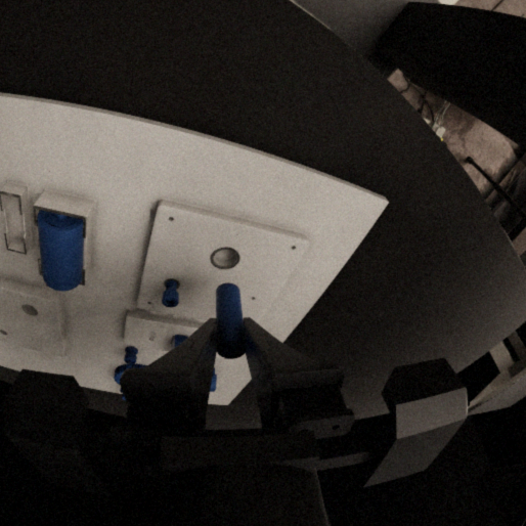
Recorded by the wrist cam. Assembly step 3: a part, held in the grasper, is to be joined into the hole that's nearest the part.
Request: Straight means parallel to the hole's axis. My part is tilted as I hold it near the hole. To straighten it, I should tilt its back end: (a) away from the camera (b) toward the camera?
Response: a
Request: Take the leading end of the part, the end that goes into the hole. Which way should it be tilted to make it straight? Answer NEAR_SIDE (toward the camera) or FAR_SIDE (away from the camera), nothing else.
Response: NEAR_SIDE
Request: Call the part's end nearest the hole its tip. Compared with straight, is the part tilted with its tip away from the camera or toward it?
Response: It's tilted with its tip away from the camera.
